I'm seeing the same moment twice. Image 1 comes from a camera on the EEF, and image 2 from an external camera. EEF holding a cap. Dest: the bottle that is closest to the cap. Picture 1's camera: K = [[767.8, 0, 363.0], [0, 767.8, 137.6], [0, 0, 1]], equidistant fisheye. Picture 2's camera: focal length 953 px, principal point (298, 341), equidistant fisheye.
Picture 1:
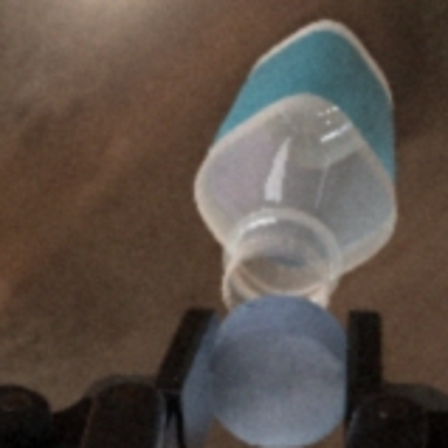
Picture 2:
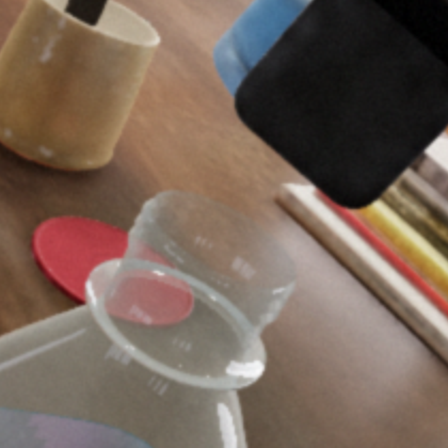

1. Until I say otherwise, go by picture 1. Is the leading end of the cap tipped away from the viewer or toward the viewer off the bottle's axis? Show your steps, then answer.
If it were straight, the cap would be seen about 40° from end-on
It's seen about 28° from end-on
Its rear end leans 40 - 28 = 12° toward the viewer, so its leading end points away from the viewer
Answer: away
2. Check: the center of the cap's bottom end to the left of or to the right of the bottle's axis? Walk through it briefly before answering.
Leading end at (282, 356), bottle at (274, 296)
Gap along the axis ≈ 24.0 mm
Pushed straight on, it lands at (293, 296)
Its miss has a component of 18.5 px to the right
Scale that way ≈ 4.03 px/mm
Offset = 18.5 / 4.03 = 4.6 mm
Answer: right
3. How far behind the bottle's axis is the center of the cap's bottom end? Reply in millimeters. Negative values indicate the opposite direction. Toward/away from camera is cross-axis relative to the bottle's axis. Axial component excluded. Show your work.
Picture 1: leading end at (282, 356), bottle at (274, 296)
Picture 2: leading end at (296, 117), bottle at (223, 240)
Let g be the gap along the axis, d the offset away from picture 1's camera, and s the offset to the right in picture 1
s ≈ 4.6 mm
In picture 1 it looks 12.8 mm out along the axis: 0.58 g + 0.81 d - 0.02 s = 12.8
In picture 2 it looks 20.3 mm out along the axis: 0.92 g + 0.09 d - 0.38 s = 20.3
Solving: g = 24.1 mm, d = -1.3 mm
Answer: -1.3
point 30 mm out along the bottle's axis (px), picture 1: (257, 374)
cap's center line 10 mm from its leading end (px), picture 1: (278, 378)
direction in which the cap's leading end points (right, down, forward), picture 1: [-0.02, -0.19, 0.98]
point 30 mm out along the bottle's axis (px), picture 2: (319, 75)
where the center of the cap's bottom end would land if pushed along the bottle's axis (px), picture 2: (218, 251)
